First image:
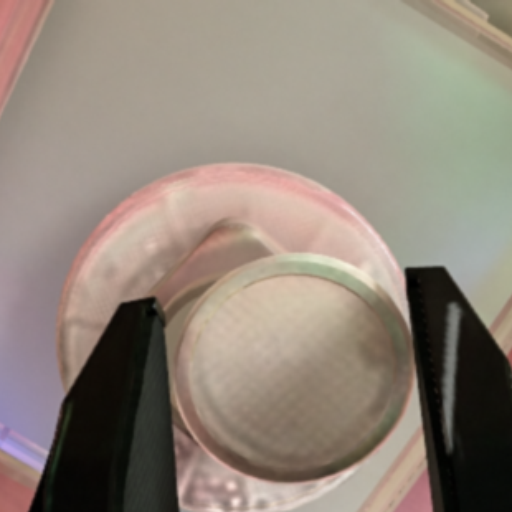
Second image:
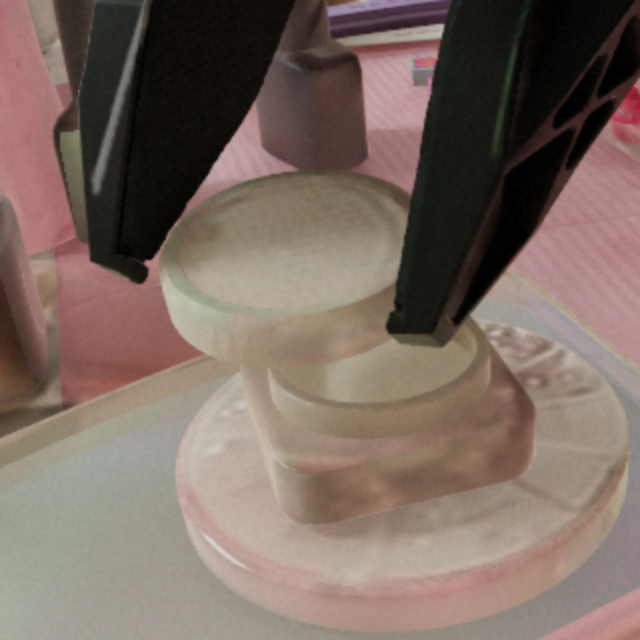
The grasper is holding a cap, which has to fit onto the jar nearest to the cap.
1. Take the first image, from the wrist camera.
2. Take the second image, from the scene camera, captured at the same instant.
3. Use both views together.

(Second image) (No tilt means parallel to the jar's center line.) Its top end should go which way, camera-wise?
Away from the camera.
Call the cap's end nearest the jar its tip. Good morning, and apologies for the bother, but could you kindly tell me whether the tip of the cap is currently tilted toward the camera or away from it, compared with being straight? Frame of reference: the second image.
Away
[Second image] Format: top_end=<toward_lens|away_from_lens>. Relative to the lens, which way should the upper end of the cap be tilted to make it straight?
top_end=away_from_lens
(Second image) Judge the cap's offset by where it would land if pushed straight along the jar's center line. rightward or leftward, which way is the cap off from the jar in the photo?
leftward
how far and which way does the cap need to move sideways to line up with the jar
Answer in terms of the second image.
7.7 mm right
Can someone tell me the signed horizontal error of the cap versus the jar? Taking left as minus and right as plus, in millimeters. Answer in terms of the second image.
-7.7 mm
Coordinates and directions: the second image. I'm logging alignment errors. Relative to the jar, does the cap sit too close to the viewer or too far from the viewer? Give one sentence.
It sits too far from the viewer.
